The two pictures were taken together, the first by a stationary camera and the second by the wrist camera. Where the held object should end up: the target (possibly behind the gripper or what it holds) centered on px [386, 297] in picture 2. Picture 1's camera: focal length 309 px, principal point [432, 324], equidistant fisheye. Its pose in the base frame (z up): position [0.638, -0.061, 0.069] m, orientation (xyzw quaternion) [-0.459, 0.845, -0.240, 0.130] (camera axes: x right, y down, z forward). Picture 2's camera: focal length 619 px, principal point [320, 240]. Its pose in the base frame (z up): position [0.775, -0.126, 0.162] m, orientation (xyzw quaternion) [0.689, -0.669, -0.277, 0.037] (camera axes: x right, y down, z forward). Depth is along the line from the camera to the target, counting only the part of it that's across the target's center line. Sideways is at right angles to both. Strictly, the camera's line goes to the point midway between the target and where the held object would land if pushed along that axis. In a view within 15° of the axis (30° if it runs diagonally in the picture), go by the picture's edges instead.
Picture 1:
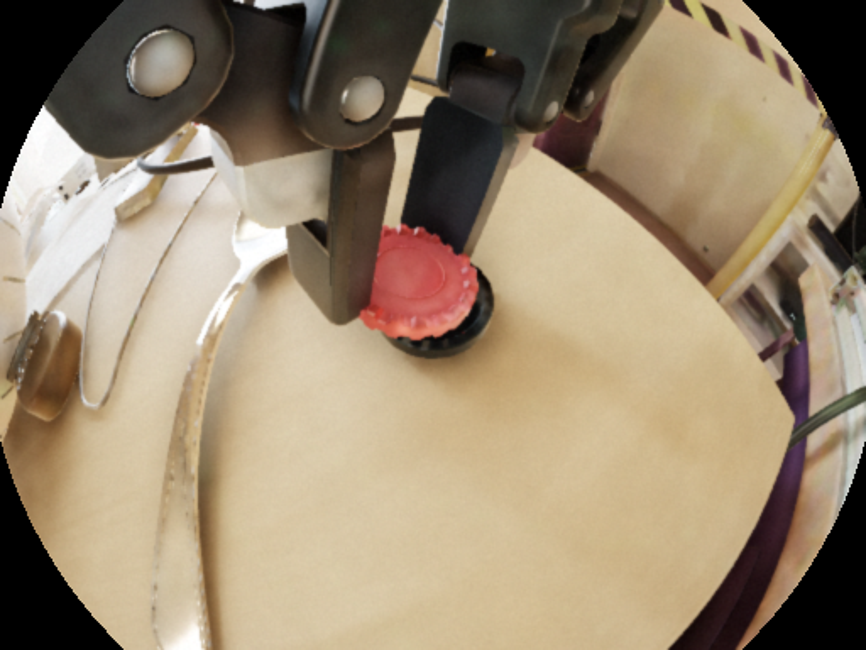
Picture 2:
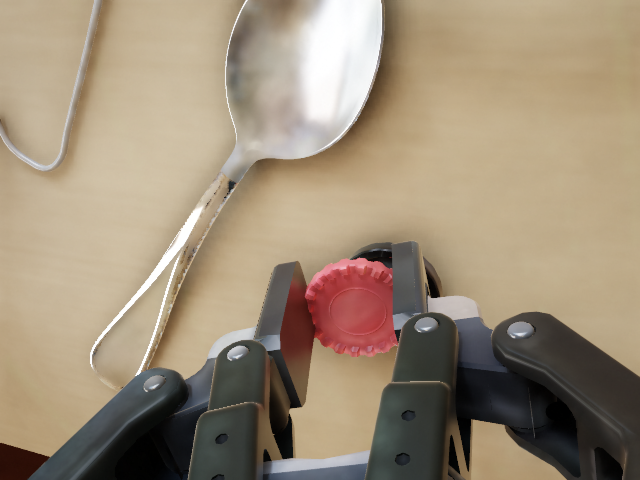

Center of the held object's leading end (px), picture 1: [406, 283]
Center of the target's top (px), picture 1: [432, 293]
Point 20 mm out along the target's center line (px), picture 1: [433, 235]
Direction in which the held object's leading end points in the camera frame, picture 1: [-0.22, 0.58, 0.79]
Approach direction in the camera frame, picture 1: [0.00, 0.52, 0.85]
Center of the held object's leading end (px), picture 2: [358, 303]
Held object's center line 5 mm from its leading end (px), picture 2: [357, 313]
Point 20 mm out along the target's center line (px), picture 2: [369, 334]
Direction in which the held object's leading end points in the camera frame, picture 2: [0.11, -0.48, 0.87]
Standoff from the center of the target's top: 7.5 mm
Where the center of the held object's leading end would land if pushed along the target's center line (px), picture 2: [365, 291]
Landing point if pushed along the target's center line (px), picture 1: [408, 302]

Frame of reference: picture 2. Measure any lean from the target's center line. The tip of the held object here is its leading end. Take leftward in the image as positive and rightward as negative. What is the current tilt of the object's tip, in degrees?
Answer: 13°

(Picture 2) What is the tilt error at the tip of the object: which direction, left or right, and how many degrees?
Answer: Left, 13°

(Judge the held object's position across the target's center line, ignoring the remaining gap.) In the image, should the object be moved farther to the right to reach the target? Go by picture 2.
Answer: Yes

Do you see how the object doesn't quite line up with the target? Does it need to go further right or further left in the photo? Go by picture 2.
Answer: It needs to go further right.
